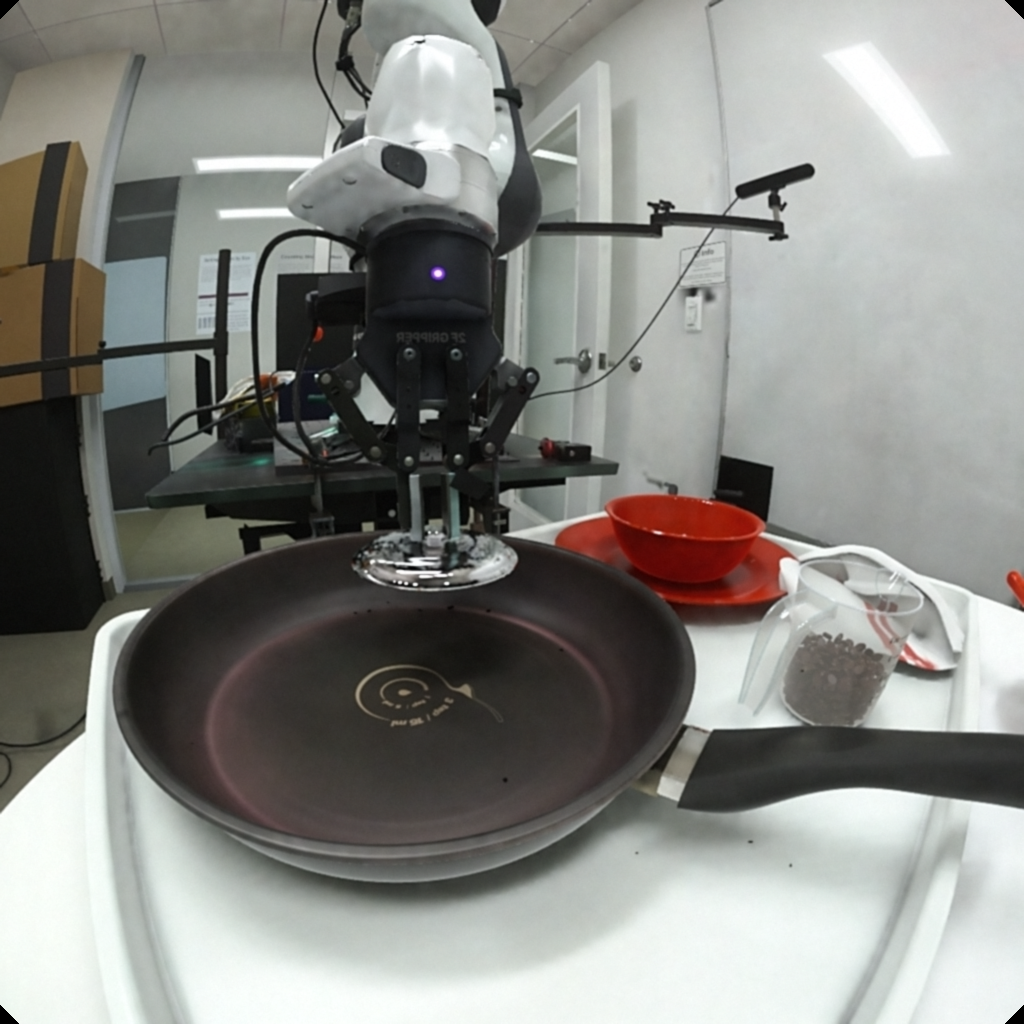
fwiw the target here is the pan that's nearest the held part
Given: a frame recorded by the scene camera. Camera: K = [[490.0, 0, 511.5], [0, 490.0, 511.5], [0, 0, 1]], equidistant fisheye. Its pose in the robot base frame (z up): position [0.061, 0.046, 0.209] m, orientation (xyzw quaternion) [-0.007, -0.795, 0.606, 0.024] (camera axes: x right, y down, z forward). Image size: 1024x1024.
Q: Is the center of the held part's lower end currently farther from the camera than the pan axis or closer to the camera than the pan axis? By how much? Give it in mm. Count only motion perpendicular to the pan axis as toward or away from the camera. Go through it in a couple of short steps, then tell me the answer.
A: Bottom at (434, 558), pan at (399, 614)
Gap along the axis ≈ 20.5 mm
Pushed straight in, it lands at (435, 590)
Its miss has a component of 22.3 px farther from the camera
Scale that way ≈ 0.76 px/mm
Offset = 22.3 / 0.76 = 29.3 mm
=> 29.3 mm farther

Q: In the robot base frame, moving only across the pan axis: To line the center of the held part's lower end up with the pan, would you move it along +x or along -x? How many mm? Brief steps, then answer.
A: Move right ≈ -21.4 mm, along [-0.99, -0.15, 0.00]
Move farther from the camera ≈ -29.4 mm, along [0.15, -0.99, 0.00]
x: -21.4 × -0.99 + -29.4 × 0.15 = 16.8 mm
=> 16.8 mm +x

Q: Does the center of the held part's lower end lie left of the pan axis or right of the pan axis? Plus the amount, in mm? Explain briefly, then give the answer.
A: Bottom at (434, 558), pan at (399, 614)
Gap along the axis ≈ 20.5 mm
Pushed straight in, it lands at (435, 590)
Its miss has a component of 37.3 px right
Scale that way ≈ 1.74 px/mm
Offset = 37.3 / 1.74 = 21.4 mm
=> 21.4 mm right

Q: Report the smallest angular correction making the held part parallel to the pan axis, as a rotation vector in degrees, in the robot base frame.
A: [-1, 0, 0]

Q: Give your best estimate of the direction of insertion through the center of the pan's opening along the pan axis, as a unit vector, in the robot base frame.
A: [0.00, 0.00, -1.00]

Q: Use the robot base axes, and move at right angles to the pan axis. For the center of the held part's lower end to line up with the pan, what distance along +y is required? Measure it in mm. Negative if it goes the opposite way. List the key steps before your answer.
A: Move right ≈ -21.4 mm, along [-0.99, -0.15, 0.00]
Move farther from the camera ≈ -29.4 mm, along [0.15, -0.99, 0.00]
y: -21.4 × -0.15 + -29.4 × -0.99 = 32.3 mm
=> 32.3

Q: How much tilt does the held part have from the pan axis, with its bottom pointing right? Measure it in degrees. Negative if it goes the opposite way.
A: 0

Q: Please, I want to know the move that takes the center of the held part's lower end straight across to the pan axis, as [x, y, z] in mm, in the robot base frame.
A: [16.6, 32.4, 0.0]

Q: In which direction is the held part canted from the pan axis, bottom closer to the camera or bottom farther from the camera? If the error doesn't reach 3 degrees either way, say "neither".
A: neither
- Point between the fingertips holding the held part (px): (433, 536)
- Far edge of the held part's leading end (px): (431, 534)
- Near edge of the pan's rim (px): (400, 843)
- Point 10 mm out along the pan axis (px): (398, 597)
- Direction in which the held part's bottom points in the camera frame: [-0.02, 0.97, 0.25]
